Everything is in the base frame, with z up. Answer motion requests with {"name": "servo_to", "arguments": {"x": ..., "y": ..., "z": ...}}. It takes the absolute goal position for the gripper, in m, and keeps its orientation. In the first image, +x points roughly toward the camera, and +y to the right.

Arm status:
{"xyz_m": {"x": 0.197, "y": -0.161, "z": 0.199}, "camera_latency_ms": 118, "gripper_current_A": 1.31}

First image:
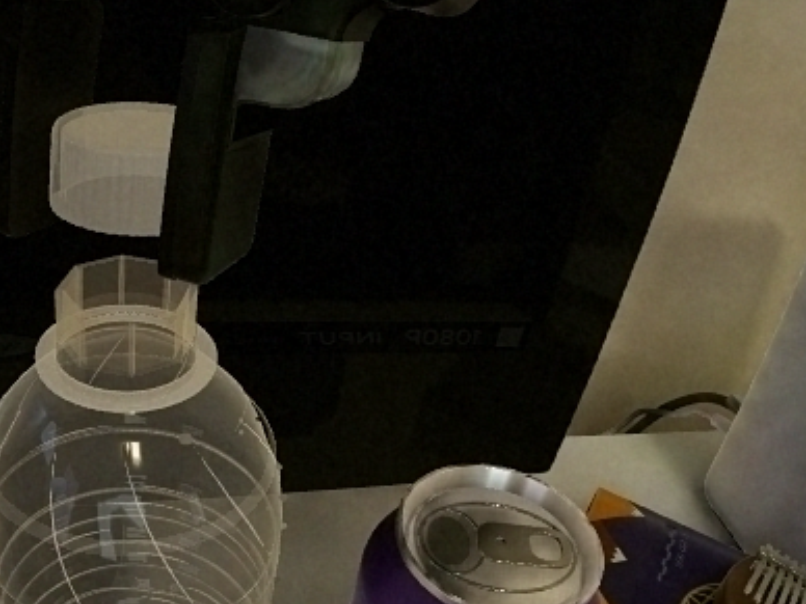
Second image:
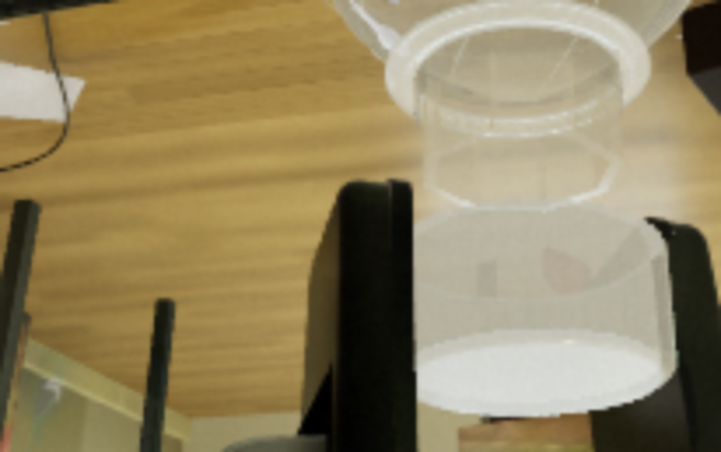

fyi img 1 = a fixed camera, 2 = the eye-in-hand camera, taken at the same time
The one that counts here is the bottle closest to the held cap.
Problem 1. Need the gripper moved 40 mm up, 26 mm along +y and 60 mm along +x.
{"name": "servo_to", "arguments": {"x": 0.257, "y": -0.135, "z": 0.239}}
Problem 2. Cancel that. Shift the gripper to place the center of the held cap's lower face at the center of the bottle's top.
{"name": "servo_to", "arguments": {"x": 0.204, "y": -0.161, "z": 0.186}}
